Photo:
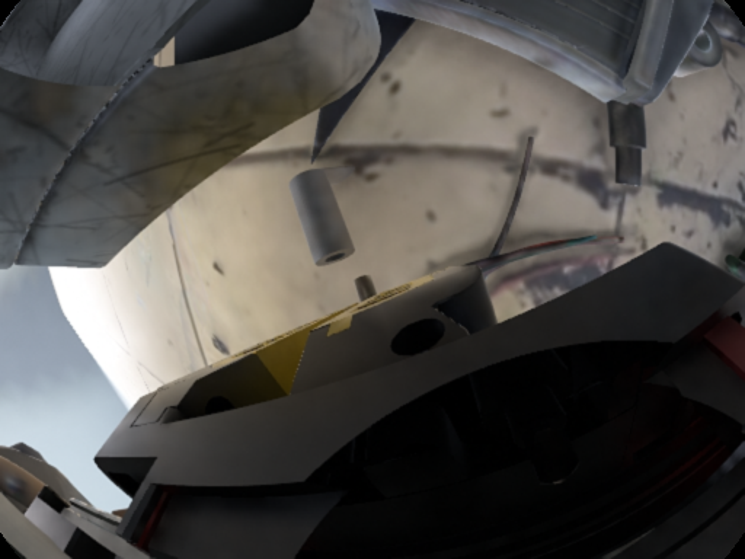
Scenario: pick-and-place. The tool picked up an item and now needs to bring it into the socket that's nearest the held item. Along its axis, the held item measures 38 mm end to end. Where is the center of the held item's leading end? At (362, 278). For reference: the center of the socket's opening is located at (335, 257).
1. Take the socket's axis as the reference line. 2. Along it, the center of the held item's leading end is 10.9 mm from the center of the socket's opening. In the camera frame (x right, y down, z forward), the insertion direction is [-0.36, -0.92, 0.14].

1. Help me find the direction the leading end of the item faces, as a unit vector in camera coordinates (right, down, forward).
[-0.31, -0.90, 0.30]
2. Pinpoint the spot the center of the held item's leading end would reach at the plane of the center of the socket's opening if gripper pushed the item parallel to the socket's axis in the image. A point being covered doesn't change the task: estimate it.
(351, 251)
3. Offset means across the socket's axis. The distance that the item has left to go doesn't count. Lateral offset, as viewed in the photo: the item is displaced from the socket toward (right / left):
Right
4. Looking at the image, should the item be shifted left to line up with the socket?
Yes
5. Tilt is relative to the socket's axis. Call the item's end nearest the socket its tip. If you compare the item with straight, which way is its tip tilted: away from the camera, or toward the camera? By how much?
Away from the camera, 9.2 degrees
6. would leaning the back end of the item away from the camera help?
yes
